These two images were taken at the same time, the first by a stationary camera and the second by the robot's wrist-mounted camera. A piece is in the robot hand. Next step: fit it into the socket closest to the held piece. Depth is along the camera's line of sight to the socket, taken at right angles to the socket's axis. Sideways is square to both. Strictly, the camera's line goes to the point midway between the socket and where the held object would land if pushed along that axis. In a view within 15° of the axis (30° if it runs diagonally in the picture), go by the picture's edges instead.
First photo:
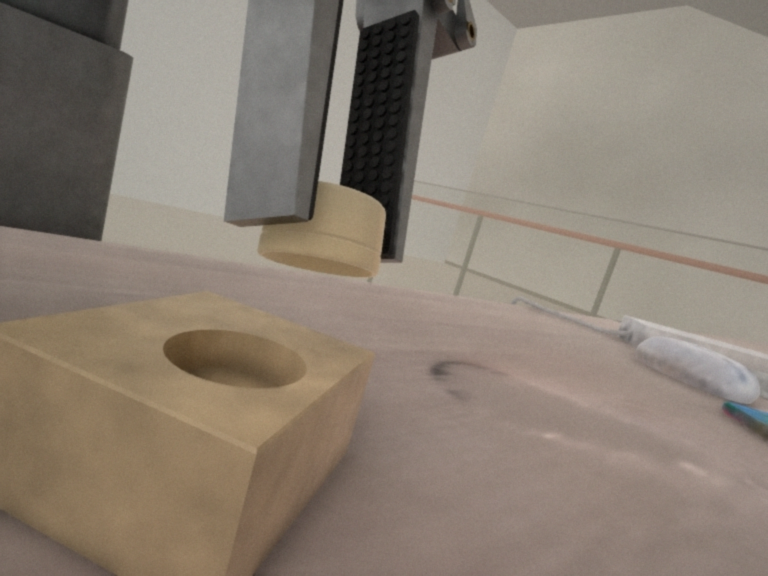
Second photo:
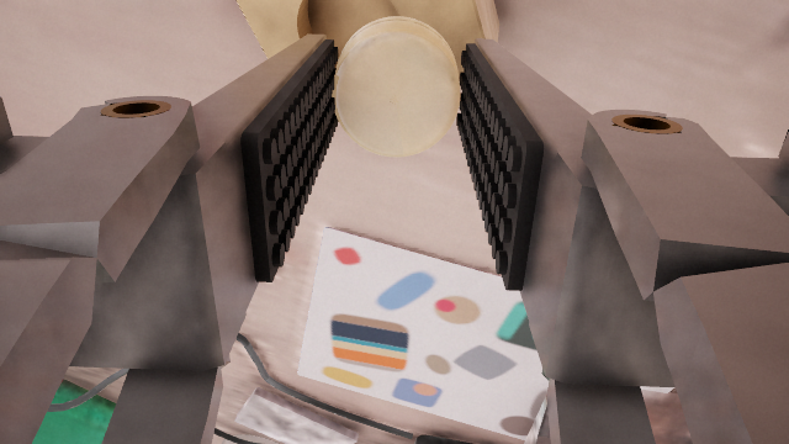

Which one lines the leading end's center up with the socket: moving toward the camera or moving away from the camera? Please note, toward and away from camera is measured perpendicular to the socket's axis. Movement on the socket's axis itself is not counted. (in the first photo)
Toward

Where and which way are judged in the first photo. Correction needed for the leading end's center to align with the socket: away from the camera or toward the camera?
Toward

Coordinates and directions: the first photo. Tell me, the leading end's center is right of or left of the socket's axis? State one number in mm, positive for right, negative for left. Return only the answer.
+13

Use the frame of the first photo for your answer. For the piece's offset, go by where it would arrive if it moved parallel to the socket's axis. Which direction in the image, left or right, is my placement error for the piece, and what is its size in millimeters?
Right, 13 mm

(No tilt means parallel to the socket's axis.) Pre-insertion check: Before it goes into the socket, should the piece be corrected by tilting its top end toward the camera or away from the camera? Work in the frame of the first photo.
Its top end should be tilted 17° toward the camera.
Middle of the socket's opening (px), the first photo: (238, 355)
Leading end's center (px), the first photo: (318, 265)
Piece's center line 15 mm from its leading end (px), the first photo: (329, 207)
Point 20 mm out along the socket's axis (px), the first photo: (259, 270)
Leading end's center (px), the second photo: (396, 79)
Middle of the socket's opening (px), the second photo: (349, 33)
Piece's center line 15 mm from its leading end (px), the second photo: (396, 97)
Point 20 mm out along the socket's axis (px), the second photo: (331, 68)
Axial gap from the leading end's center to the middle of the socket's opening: 22 mm
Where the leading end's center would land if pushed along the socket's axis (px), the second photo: (411, 39)
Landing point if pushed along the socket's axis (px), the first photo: (296, 348)
